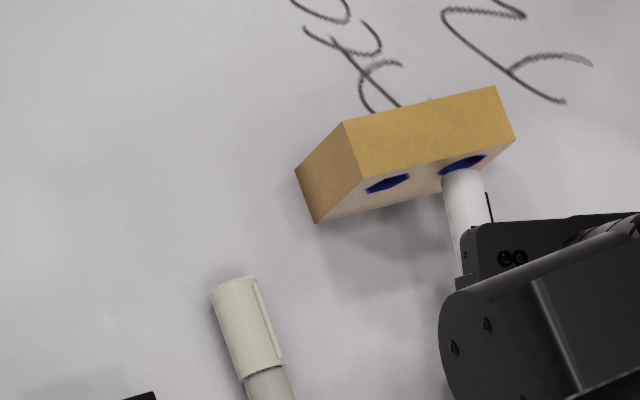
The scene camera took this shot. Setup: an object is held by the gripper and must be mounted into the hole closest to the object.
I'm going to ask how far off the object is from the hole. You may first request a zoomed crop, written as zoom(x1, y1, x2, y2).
zoom(410, 130, 510, 230)
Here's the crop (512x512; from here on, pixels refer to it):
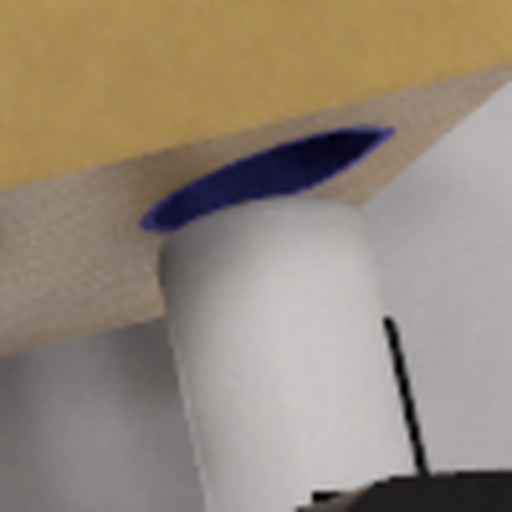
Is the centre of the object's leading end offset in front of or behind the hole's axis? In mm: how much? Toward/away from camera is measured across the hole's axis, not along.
behind, 2.8 mm
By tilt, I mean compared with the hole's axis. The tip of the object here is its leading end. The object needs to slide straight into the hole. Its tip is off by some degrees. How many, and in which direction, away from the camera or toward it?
6.3 degrees, away from the camera.
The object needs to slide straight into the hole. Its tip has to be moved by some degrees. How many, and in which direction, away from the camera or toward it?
6.3 degrees, toward the camera.
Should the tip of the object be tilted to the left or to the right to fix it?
The tip should be tilted to the left.
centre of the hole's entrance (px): (267, 177)
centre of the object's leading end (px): (256, 226)
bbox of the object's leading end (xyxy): [152, 187, 359, 265]
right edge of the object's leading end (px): (359, 202)
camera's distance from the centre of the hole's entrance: 90.4 cm
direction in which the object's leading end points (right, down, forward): [-0.18, -0.93, 0.31]
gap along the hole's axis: 2.8 mm
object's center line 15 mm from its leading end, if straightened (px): (323, 399)
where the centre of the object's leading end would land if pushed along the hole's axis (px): (243, 194)
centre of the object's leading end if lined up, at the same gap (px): (280, 209)
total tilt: 10.4 degrees
